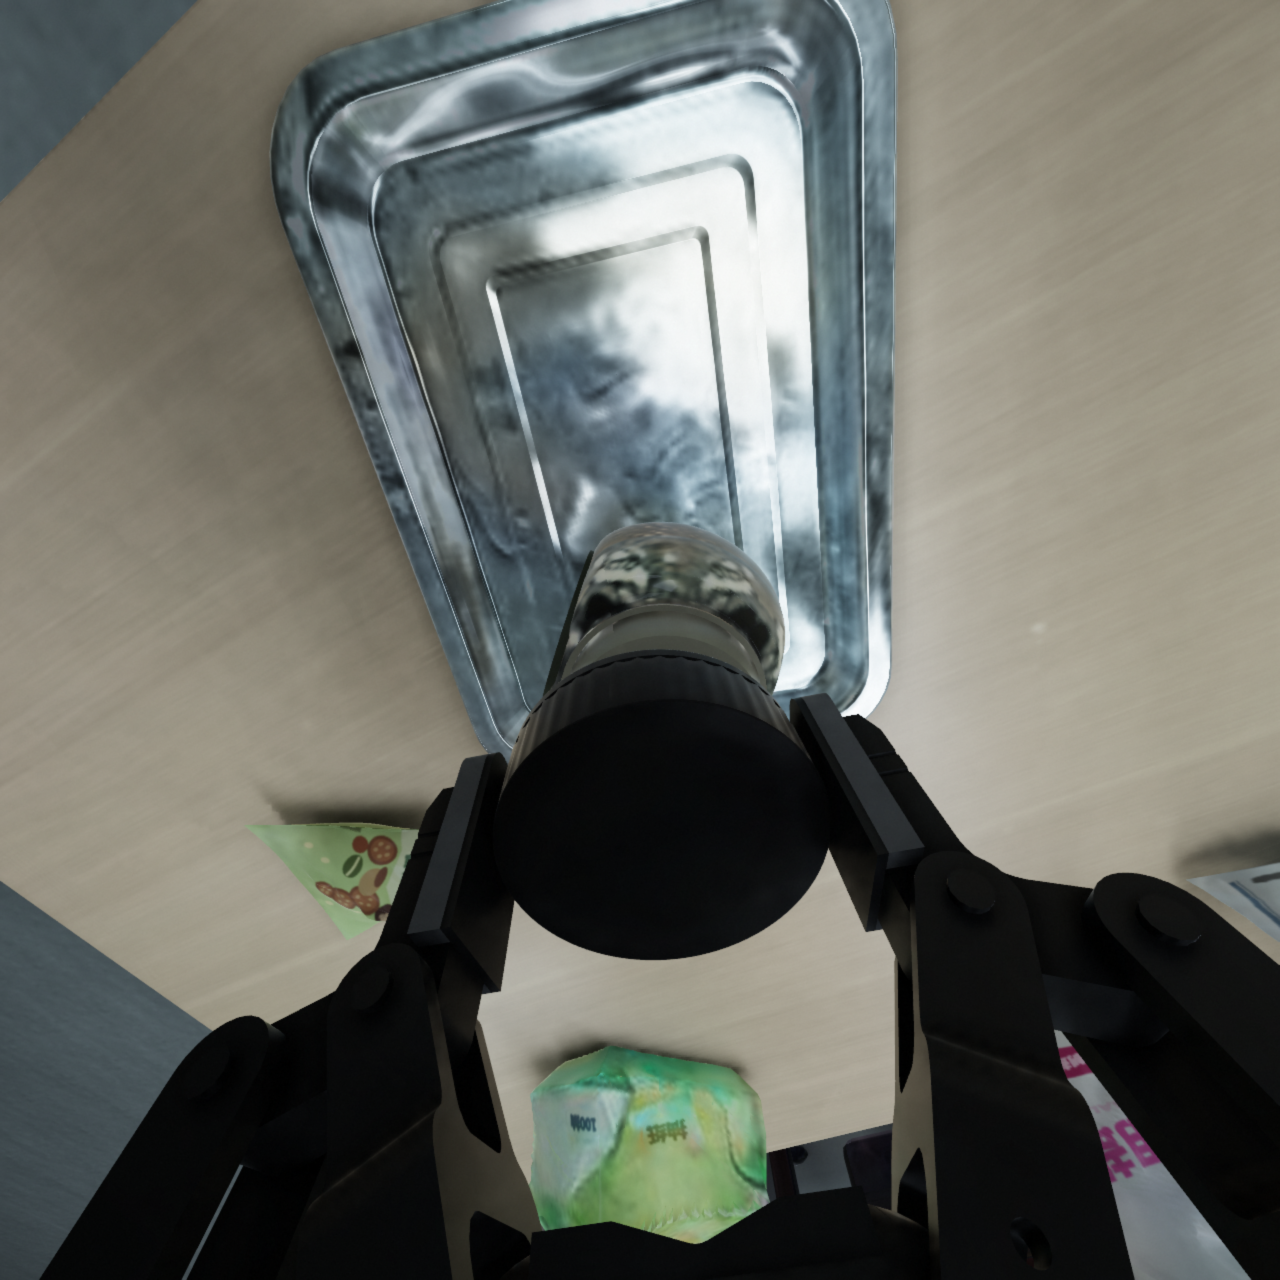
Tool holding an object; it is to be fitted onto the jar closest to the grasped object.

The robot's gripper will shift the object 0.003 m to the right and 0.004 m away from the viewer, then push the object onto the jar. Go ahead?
No. Tilt the object's back end 3° to the left, pivoting on its leading end. Then make that move, and slide it straight on.

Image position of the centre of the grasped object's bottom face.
(655, 779)

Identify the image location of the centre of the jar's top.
(664, 728)

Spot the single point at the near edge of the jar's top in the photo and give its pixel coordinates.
(662, 634)

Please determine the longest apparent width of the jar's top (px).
200

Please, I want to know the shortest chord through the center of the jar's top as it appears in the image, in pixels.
170

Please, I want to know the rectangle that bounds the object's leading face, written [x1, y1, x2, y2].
[511, 649, 797, 882]

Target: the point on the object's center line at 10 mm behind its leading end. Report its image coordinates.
(658, 811)

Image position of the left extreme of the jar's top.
(564, 730)

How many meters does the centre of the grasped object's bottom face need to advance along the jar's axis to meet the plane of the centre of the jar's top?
0.026 m

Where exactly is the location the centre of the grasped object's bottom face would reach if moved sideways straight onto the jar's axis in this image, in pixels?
(667, 792)

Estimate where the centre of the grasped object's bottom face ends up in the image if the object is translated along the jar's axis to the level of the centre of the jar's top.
(654, 716)
